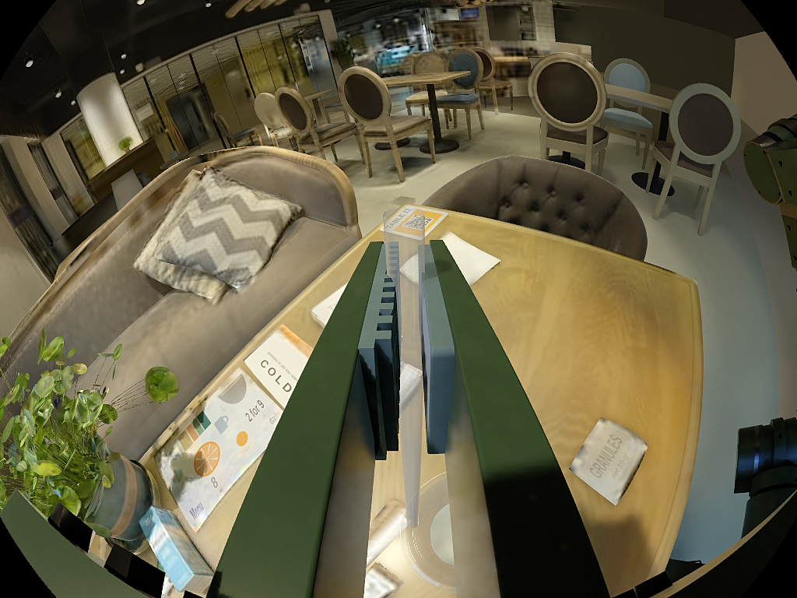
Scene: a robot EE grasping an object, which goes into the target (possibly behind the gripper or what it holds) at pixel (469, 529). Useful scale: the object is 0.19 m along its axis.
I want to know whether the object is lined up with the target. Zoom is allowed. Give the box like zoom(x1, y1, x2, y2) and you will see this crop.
zoom(260, 268, 590, 598)
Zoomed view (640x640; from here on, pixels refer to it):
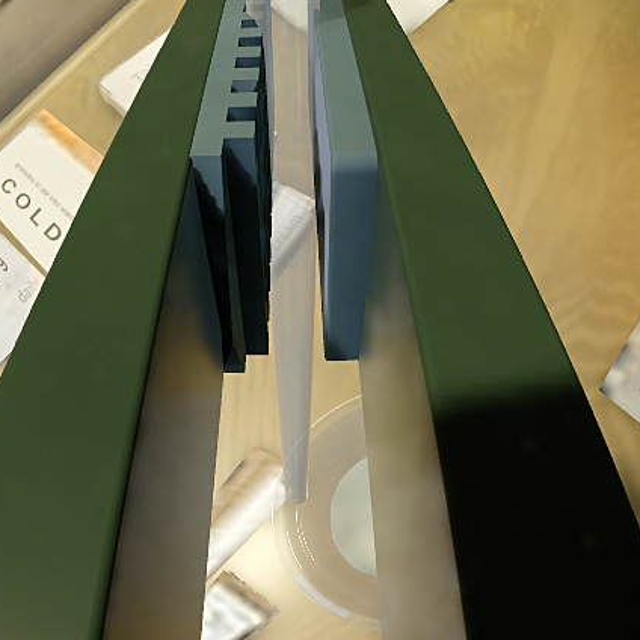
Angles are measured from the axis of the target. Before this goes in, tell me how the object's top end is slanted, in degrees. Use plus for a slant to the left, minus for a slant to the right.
-8°
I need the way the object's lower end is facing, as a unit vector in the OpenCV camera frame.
[0.04, 0.82, 0.57]
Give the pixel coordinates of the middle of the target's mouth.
(406, 507)
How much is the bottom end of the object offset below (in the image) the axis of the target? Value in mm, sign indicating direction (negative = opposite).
-6.8
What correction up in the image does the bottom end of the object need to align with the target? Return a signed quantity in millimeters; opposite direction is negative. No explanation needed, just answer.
-6.8
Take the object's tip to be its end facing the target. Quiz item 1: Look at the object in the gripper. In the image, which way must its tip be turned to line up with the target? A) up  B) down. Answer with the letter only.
A
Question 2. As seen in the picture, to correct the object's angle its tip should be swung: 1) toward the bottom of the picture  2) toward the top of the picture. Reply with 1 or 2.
2
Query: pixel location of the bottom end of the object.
(296, 494)
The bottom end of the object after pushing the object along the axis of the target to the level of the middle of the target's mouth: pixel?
(299, 495)
